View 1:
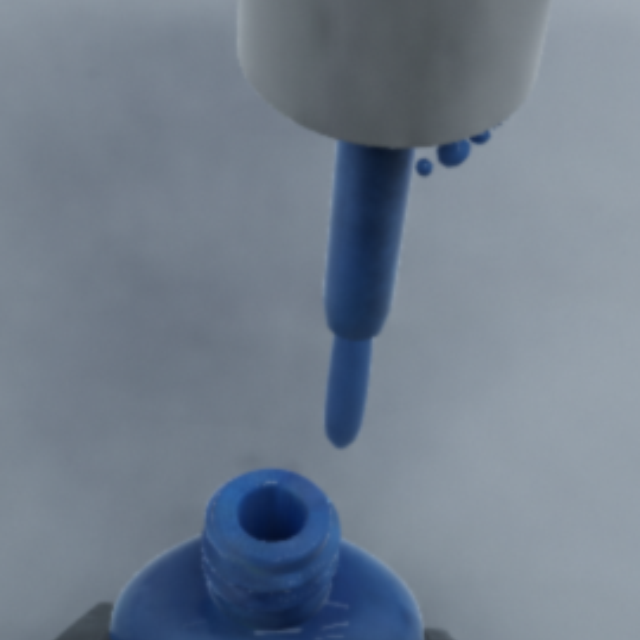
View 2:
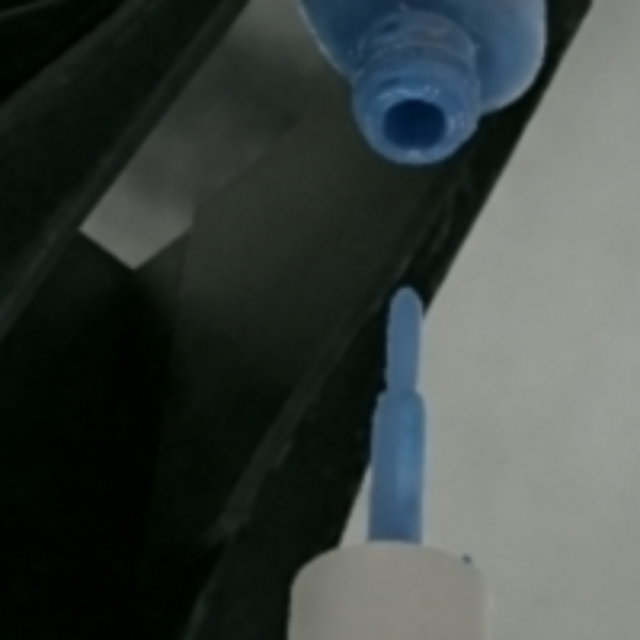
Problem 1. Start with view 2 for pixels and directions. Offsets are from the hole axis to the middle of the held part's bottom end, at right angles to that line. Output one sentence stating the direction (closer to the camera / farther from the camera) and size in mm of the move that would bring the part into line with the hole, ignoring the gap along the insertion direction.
Move it 7 mm closer to the camera.
